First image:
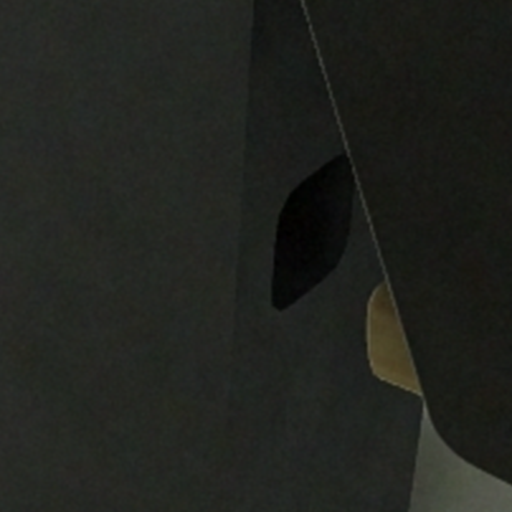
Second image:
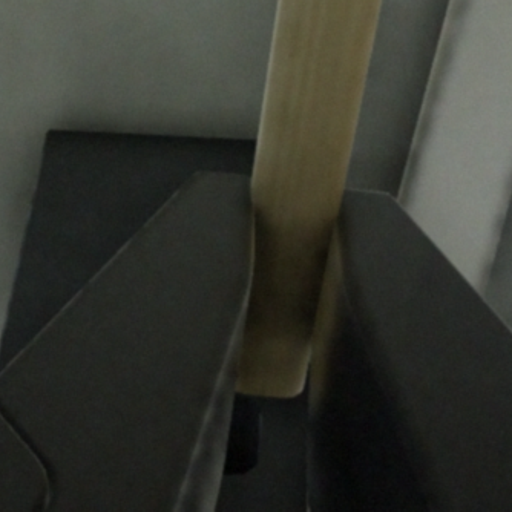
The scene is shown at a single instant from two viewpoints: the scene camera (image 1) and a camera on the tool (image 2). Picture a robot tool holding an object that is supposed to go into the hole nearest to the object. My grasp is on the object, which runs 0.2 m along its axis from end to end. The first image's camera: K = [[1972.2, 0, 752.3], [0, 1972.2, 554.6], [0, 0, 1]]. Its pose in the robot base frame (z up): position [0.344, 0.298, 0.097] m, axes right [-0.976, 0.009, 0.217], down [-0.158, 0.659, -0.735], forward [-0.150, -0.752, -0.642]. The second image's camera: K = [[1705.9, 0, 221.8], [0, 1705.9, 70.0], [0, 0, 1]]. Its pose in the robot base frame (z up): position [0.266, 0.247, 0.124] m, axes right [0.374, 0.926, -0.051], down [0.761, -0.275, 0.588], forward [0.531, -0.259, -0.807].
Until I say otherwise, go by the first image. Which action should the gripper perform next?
Tilt the object's tail end 3° down in the image and 7° away from the camera, pivoting on its leading end. Shift the object 2.3 mm up in the image and 3.2 mm away from the camera. Then guide it straight in.
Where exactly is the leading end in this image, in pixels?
[393, 312]
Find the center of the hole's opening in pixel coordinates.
[314, 231]
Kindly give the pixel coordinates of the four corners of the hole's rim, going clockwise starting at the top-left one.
[278, 198], [359, 139], [346, 260], [268, 323]
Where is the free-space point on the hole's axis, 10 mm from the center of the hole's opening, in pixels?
[475, 301]
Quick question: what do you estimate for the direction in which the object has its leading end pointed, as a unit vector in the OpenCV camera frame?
[-0.89, -0.36, 0.29]
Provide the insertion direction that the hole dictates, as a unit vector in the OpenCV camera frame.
[-0.90, -0.40, 0.16]
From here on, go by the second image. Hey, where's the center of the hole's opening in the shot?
[208, 432]
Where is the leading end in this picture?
[264, 369]
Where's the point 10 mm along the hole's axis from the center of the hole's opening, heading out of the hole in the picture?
[211, 337]
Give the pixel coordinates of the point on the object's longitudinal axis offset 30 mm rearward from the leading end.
[317, 68]
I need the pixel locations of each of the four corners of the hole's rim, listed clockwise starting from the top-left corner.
[160, 390], [263, 396], [259, 476], [151, 470]
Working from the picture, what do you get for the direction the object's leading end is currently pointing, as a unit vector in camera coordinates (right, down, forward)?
[-0.09, 0.73, 0.68]
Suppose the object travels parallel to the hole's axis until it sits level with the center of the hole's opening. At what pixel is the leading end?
[261, 437]
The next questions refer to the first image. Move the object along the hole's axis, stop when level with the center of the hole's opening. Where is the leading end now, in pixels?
[273, 260]
